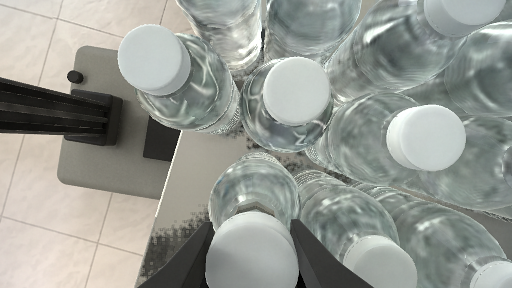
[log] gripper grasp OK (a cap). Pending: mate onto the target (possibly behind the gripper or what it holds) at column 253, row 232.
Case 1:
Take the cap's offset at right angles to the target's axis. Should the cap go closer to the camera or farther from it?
Farther

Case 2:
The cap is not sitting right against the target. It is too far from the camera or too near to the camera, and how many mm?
Too near to the camera, by 2 mm.

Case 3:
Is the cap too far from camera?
No
